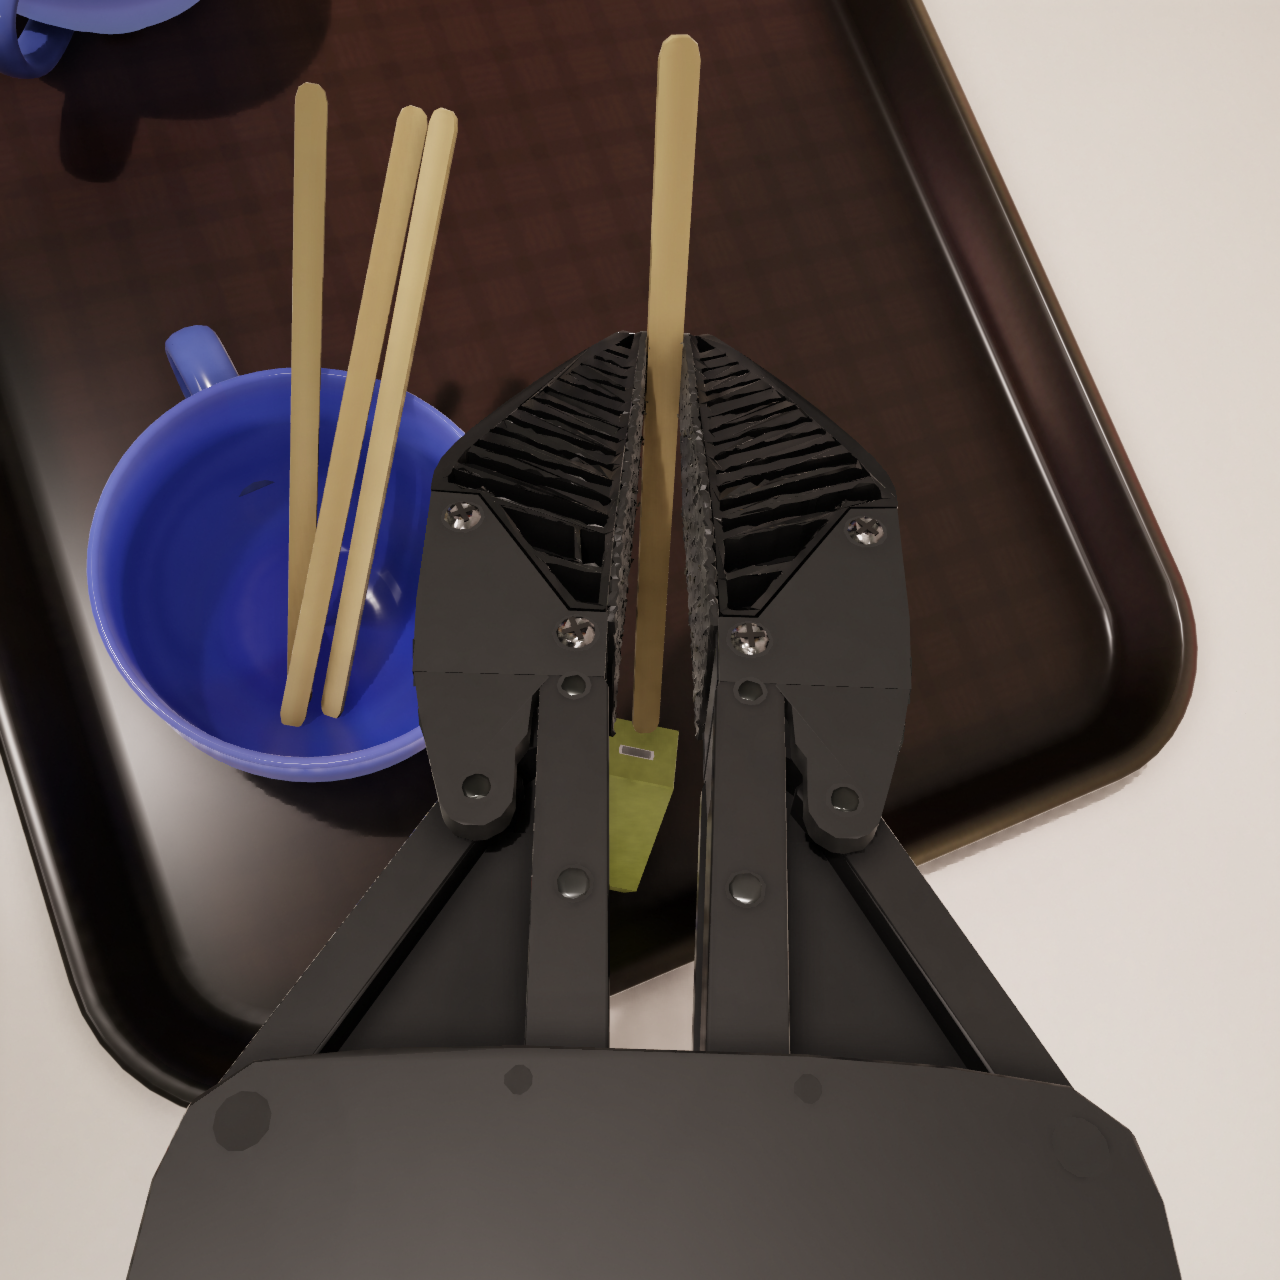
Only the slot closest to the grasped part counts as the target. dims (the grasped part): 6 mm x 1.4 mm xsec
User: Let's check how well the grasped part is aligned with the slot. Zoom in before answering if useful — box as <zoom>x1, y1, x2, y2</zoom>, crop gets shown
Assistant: <zoom>580, 630, 750, 800</zoom>
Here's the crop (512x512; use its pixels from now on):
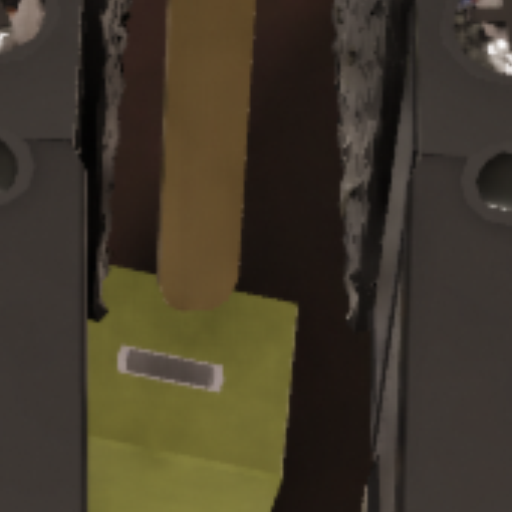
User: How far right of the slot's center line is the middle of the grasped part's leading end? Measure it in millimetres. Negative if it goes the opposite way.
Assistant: +0.4
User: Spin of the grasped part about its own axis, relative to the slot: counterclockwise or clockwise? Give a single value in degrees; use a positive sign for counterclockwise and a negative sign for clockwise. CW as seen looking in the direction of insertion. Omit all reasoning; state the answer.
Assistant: +13.9
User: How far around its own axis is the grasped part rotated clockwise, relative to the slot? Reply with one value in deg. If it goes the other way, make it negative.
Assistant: -13.9
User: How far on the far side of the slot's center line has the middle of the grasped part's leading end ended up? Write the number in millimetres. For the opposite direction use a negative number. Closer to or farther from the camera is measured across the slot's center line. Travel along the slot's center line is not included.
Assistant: -0.3
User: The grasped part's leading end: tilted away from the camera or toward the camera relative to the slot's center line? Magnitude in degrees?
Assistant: 0.1 degrees away
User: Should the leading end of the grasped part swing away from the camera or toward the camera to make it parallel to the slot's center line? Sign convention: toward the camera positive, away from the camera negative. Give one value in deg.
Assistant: +0.1
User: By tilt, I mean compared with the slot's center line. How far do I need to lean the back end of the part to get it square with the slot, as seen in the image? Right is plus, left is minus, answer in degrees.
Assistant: 9.9°
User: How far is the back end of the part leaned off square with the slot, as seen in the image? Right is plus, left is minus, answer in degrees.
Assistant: -9.9°
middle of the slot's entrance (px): [170, 368]
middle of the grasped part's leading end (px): [196, 304]
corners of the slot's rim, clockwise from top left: [127, 348], [216, 366], [213, 388], [124, 370]
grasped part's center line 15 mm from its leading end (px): [203, 159]
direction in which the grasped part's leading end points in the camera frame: [-0.03, 0.73, 0.68]
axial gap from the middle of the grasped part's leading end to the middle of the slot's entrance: 8.1 mm
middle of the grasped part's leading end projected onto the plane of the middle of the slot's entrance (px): [174, 372]
